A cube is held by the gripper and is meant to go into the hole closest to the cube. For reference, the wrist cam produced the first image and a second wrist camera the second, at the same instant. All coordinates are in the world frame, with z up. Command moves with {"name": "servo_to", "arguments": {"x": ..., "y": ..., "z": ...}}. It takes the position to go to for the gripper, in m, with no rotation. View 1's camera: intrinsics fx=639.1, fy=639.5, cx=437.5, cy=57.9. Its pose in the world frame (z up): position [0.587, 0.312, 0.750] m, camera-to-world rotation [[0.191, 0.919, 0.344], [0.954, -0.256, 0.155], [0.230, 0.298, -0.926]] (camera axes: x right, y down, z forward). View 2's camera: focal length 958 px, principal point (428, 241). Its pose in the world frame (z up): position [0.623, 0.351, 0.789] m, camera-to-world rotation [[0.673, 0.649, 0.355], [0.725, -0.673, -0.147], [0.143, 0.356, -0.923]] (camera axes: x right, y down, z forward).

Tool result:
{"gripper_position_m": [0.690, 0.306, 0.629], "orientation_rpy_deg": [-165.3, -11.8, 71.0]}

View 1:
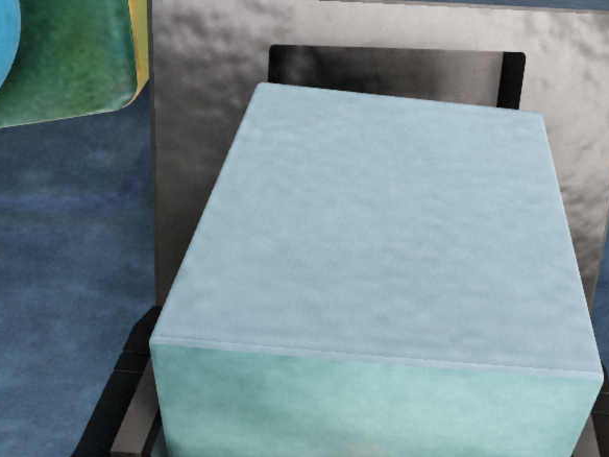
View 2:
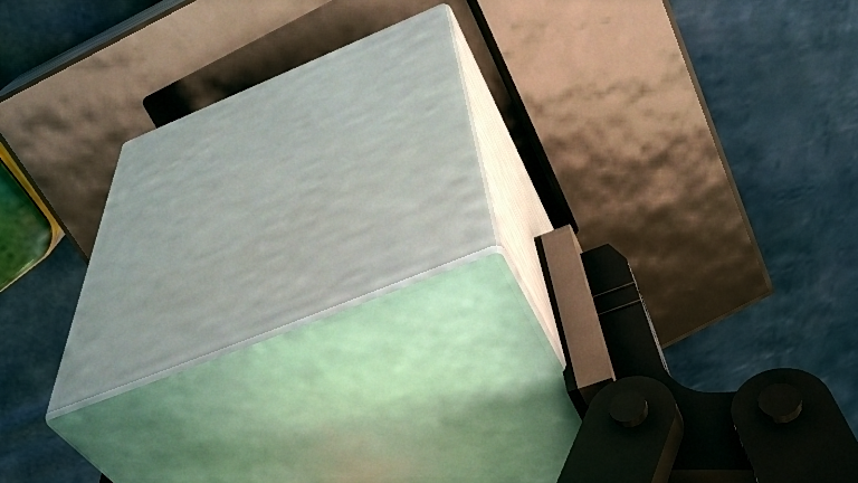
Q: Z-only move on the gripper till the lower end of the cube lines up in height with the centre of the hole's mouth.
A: {"name": "servo_to", "arguments": {"x": 0.690, "y": 0.306, "z": 0.609}}
